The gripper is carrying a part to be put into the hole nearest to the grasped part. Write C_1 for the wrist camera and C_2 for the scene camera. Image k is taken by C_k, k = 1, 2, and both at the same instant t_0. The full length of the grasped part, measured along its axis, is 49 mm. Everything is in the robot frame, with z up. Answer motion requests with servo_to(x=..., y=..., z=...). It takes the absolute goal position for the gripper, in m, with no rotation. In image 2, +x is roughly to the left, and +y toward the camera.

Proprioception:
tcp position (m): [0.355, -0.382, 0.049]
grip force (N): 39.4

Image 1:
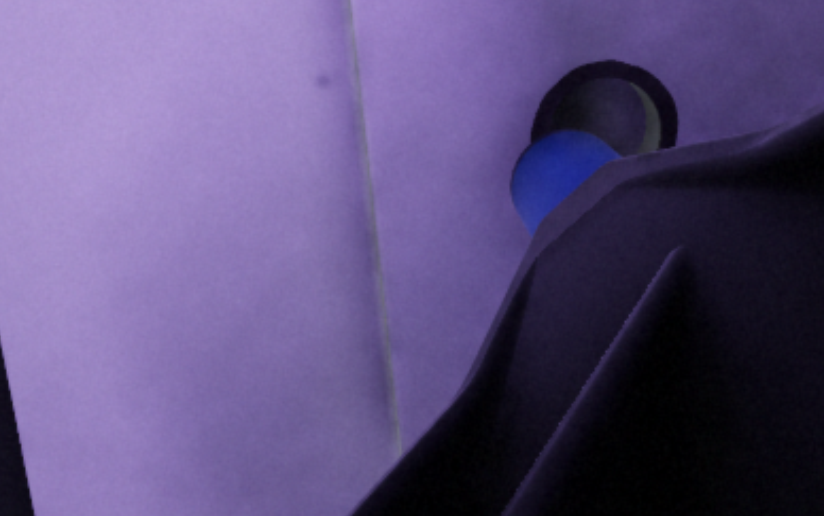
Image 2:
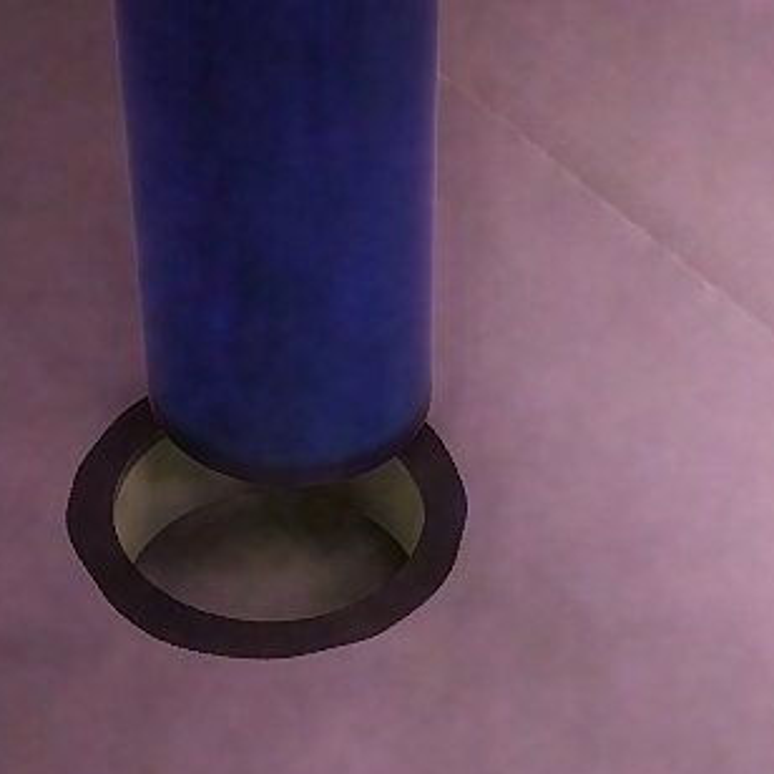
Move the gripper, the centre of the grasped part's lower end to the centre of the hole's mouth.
servo_to(x=0.356, y=-0.373, z=0.049)
